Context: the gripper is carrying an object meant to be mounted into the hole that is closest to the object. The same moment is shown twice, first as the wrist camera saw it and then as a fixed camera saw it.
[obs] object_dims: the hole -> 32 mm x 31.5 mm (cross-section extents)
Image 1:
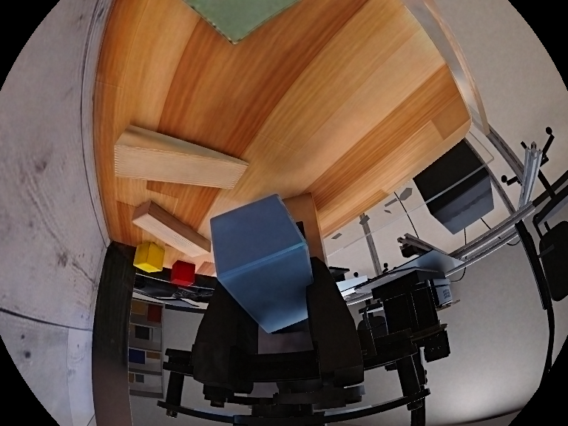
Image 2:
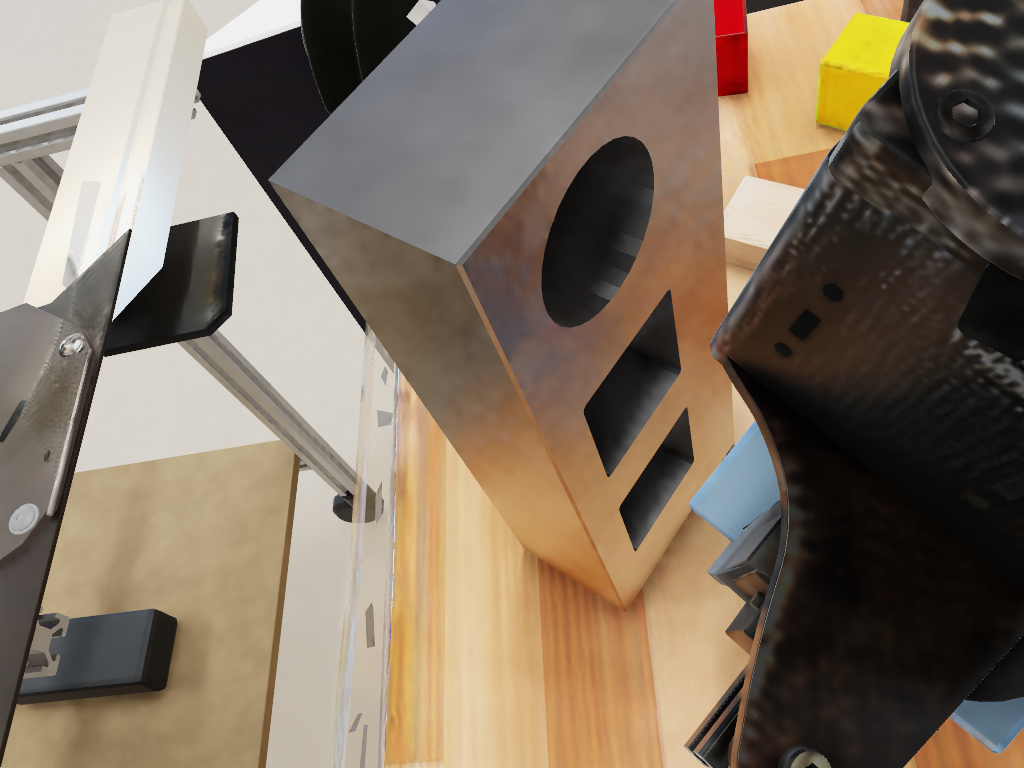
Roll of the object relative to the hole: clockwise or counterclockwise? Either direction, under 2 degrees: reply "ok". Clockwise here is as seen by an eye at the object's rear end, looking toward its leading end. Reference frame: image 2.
Counterclockwise
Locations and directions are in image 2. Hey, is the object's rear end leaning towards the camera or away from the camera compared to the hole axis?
Away
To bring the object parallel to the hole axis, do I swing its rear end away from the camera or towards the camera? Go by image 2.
Towards
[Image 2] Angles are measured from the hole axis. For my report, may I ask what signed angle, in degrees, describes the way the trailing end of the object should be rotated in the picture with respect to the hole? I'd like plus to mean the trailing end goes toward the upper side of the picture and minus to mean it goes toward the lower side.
+12°
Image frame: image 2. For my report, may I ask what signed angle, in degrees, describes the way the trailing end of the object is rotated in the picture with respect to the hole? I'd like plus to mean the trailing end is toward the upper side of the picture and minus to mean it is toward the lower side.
-12°
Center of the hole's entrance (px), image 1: [292, 308]
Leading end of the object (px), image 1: [284, 301]
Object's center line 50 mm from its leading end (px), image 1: [259, 250]
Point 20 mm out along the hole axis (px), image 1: [283, 304]
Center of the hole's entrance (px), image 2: [637, 388]
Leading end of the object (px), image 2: [738, 448]
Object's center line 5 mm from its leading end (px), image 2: [759, 464]
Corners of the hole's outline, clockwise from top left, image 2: [670, 287], [682, 370], [607, 479], [582, 409]
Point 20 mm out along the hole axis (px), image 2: [724, 429]
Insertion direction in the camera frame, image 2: [-0.78, -0.41, 0.48]
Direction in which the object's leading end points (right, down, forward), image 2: [-0.74, -0.60, 0.31]
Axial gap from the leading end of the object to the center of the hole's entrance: 24.1 mm
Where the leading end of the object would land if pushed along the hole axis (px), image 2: [633, 397]
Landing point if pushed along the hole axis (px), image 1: [294, 306]
